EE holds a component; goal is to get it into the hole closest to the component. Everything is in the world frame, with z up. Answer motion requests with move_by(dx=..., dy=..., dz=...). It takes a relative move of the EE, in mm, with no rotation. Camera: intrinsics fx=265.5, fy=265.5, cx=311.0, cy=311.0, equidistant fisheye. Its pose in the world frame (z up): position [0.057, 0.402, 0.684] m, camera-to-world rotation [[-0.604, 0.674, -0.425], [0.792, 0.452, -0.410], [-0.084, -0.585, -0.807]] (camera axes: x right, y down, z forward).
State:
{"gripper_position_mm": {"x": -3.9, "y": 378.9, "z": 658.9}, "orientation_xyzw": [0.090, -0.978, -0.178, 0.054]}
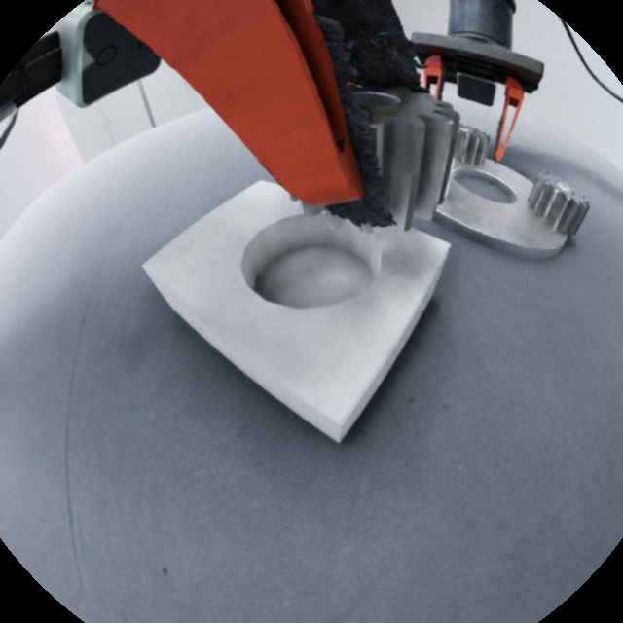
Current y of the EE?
378.9 mm
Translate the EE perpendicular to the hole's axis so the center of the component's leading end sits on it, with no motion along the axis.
move_by(dx=14.5, dy=-10.6, dz=0.0)
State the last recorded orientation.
[0.090, -0.978, -0.178, 0.054]
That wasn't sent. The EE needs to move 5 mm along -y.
move_by(dx=0.0, dy=-5.0, dz=0.0)
